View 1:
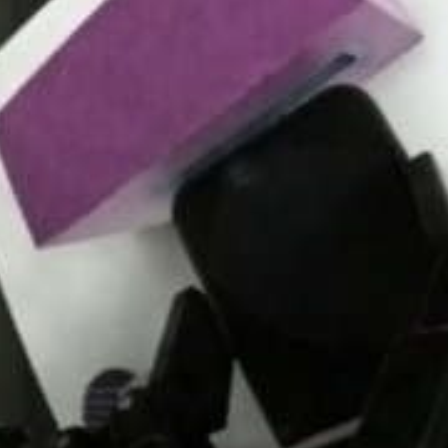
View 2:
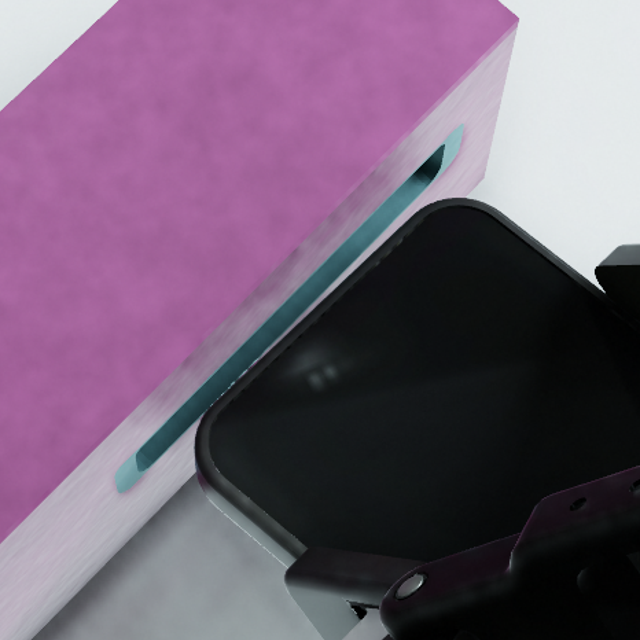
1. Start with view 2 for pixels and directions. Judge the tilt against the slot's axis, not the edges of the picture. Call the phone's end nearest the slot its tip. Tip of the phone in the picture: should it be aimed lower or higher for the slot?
higher

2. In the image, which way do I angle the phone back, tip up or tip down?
Tip up

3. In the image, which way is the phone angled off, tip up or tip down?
Tip down

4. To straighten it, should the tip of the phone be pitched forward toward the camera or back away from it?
The tip should be pitched forward toward the camera.

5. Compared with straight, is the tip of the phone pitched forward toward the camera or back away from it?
The tip is pitched back away from the camera.

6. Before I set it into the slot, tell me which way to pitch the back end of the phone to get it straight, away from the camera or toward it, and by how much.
Away from the camera by 6°

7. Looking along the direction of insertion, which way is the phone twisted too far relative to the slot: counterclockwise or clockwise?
clockwise

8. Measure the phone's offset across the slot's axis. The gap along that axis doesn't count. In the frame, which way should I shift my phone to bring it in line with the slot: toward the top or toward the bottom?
bottom

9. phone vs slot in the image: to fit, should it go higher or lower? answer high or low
low

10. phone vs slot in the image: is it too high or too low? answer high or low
high
